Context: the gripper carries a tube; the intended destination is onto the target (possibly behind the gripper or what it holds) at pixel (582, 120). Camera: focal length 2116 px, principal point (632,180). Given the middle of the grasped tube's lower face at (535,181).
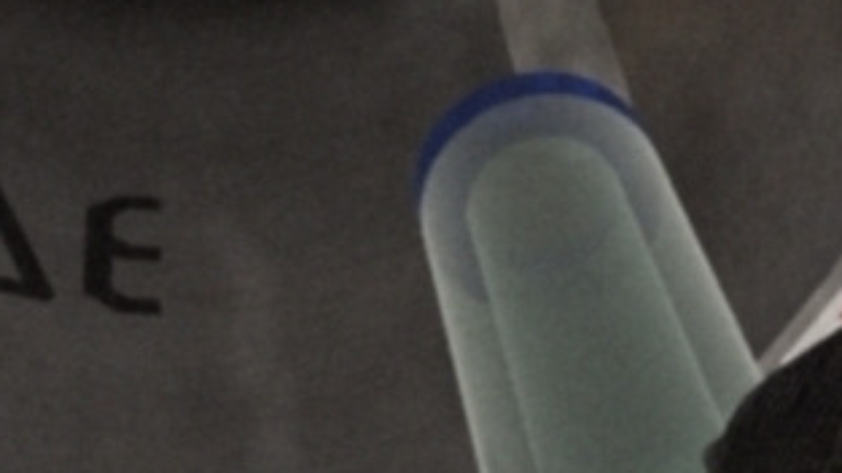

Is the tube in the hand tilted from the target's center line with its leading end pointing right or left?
Left

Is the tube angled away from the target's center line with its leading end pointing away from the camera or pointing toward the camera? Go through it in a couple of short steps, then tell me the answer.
Leading end at (535,181)
50 mm back along its center line: (620,423)
If it were straight, that would be at (613,466)
The difference has a component of 36.9 px toward the camera
At about 7.93 px/mm, that's 36.9 / 7.93 = 4.7 mm
Its tail end leans asin(4.7 / 50) = 5° that way, so its leading end points away from the camera
=> Away

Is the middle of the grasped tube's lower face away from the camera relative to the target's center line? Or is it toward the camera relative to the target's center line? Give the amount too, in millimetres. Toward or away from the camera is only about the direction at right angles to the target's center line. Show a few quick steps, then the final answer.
Leading end at (535,181), target at (582,120)
Gap along the axis ≈ 9.0 mm
Pushed straight on, it lands at (524,140)
Its miss has a component of 2.1 px away from the camera
Scale that way ≈ 7.09 px/mm
Offset = 2.1 / 7.09 = 0.3 mm
=> Away, 0.3 mm

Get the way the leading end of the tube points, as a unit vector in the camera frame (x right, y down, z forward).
[-0.20, -0.46, 0.87]

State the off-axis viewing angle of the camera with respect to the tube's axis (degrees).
29°

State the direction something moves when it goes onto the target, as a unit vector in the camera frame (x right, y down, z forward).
[-0.19, -0.54, 0.82]
